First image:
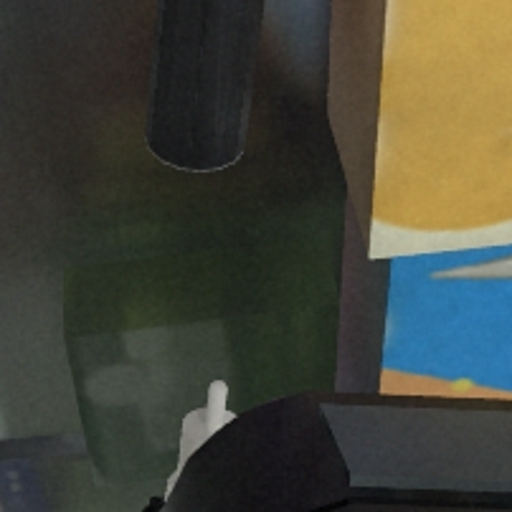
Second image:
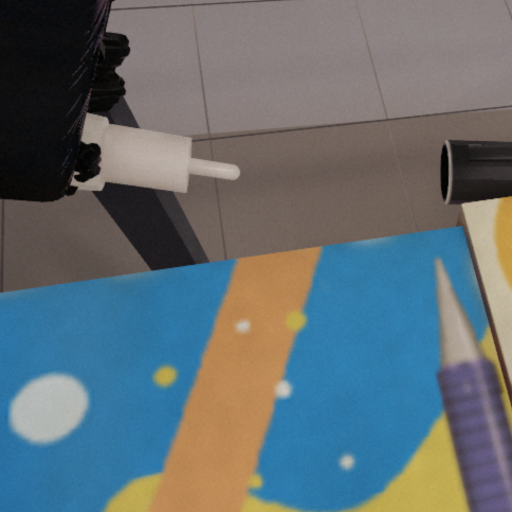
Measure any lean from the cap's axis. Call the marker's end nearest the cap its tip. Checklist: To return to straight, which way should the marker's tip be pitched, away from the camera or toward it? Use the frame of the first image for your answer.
The tip should be pitched 14° toward the camera.

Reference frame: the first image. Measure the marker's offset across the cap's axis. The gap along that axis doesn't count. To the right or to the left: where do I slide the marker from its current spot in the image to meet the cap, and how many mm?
To the left, 6.2 mm

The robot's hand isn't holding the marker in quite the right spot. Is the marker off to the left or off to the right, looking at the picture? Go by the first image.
It's off to the right.

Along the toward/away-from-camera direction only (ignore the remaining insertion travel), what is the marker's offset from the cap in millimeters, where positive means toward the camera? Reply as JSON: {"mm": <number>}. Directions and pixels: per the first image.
{"mm": 5.8}

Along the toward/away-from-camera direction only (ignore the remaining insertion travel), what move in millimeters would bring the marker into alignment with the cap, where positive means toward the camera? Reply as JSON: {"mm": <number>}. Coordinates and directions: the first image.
{"mm": -5.8}

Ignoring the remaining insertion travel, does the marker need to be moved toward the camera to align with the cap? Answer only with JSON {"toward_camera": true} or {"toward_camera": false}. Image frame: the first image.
{"toward_camera": false}
